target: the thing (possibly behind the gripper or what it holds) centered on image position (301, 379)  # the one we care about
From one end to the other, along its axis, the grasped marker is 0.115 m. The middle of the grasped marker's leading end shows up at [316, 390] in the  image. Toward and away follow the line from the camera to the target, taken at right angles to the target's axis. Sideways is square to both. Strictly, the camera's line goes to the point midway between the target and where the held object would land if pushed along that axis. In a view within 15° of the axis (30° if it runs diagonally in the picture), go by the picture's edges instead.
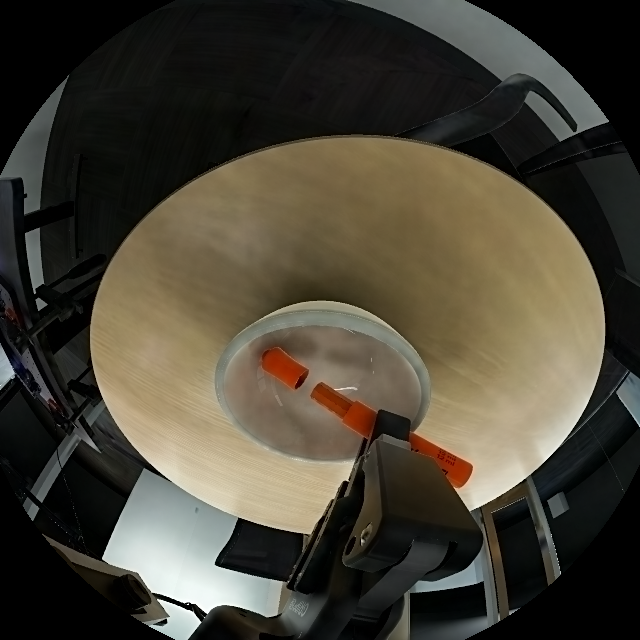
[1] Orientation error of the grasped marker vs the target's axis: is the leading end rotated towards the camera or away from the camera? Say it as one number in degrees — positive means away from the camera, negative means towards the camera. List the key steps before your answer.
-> If it were straight, the grasped marker would be seen about 79° from end-on
It's seen about 72° from end-on
Its tail end leans 79 - 72 = 7° towards the camera, so its leading end points away from the camera
Answer: 7
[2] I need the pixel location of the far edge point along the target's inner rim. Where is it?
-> [303, 381]
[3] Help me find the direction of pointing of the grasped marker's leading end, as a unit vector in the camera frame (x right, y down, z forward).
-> [-0.79, -0.43, 0.44]
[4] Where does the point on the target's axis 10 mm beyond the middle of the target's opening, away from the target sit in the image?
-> [313, 388]
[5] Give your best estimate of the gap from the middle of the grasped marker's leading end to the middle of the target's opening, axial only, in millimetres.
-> 11.6 mm
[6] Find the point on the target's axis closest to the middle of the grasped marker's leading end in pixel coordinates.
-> [315, 389]
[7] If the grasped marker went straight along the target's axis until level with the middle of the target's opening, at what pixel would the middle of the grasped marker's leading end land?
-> [302, 380]
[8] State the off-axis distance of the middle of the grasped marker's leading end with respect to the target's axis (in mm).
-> 3.8 mm
